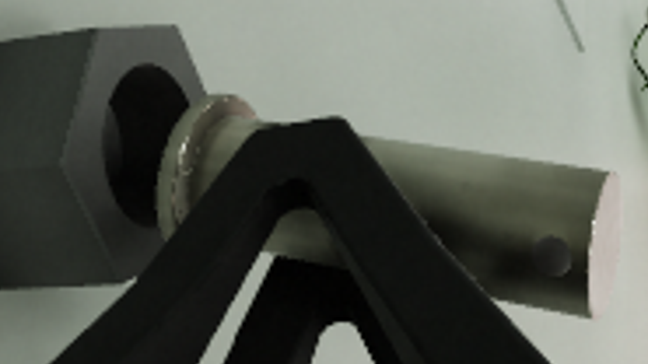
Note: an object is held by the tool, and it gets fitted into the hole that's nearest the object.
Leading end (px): (205, 175)
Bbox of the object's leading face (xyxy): [154, 92, 249, 259]
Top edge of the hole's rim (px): (148, 63)
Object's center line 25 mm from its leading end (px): (346, 199)
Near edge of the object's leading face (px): (155, 180)
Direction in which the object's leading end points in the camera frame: [-0.91, -0.07, 0.41]
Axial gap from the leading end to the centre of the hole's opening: 10.3 mm
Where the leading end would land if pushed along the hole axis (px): (150, 179)
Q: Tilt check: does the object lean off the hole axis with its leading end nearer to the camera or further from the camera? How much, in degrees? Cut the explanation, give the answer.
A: 2° further
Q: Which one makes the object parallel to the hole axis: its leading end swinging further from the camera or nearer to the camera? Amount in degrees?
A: 2° nearer
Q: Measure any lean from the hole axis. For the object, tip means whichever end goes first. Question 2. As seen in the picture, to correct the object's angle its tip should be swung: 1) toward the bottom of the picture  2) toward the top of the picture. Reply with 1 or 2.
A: 1
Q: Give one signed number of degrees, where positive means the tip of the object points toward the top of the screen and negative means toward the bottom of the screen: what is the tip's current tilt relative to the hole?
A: 12
